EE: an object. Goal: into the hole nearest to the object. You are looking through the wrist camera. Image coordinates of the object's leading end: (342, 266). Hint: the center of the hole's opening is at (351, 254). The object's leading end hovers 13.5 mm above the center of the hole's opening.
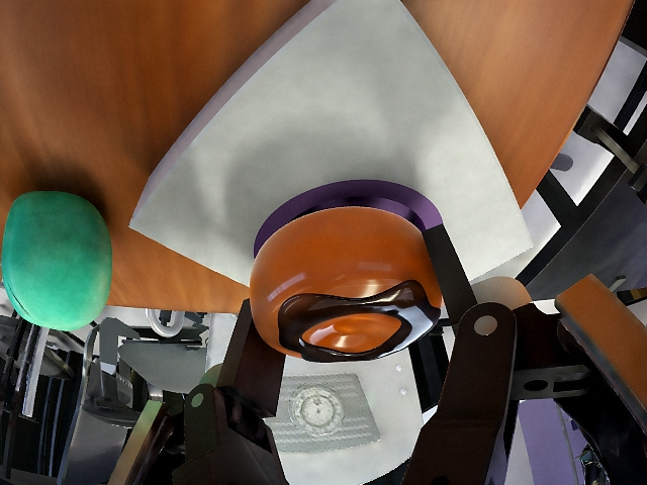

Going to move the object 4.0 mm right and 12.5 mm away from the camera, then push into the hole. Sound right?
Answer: Yes. It's already straight, so go ahead.
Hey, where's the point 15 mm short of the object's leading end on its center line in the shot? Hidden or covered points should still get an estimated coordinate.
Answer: (347, 304)
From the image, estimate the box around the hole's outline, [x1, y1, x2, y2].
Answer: [272, 196, 427, 295]
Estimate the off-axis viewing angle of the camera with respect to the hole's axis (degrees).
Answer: 53
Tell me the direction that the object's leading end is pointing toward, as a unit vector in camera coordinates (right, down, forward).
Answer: [-0.08, -0.76, 0.65]
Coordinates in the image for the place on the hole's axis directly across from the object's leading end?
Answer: (356, 283)
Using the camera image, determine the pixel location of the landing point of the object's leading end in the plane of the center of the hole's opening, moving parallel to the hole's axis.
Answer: (337, 236)
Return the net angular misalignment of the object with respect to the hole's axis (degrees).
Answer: 1
